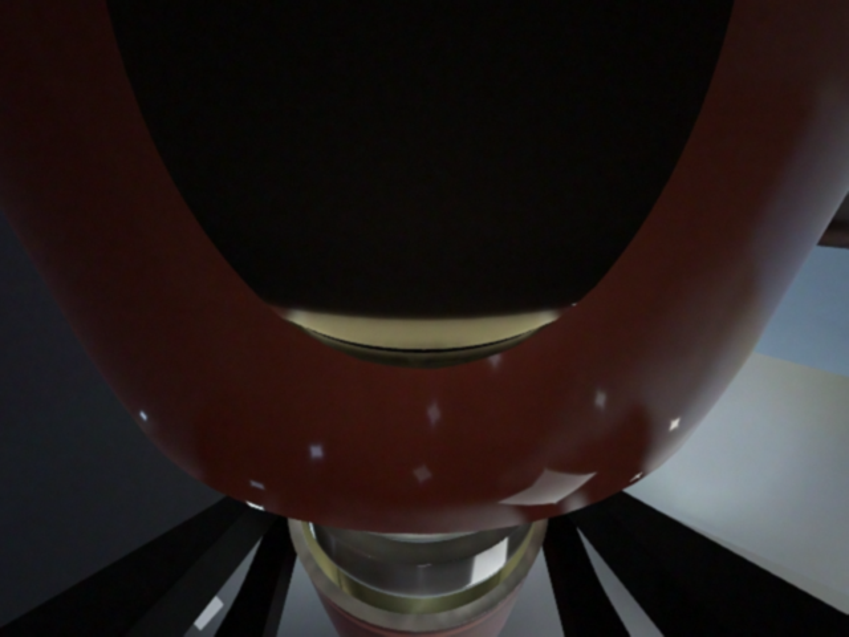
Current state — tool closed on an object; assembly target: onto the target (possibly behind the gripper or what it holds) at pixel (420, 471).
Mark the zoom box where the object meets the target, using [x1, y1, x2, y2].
[250, 227, 660, 637]
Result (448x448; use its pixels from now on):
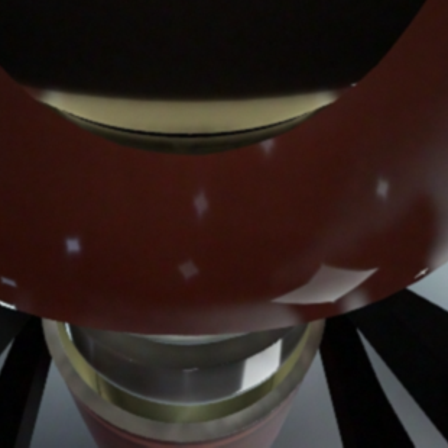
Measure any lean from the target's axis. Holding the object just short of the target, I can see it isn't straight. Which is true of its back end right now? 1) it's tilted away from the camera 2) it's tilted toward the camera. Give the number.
1
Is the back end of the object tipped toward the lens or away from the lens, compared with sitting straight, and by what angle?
Away from the lens, 4°
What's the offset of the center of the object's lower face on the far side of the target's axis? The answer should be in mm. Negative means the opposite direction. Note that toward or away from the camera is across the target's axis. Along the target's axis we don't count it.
+6.3
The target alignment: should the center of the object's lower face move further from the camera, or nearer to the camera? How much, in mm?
Nearer, 6.3 mm
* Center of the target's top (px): [186, 266]
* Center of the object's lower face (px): [184, 266]
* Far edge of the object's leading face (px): [186, 167]
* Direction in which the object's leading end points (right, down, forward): [0.01, -0.81, -0.59]
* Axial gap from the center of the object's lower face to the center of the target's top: 8.5 mm
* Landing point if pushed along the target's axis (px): [184, 242]
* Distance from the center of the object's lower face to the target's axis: 6.3 mm
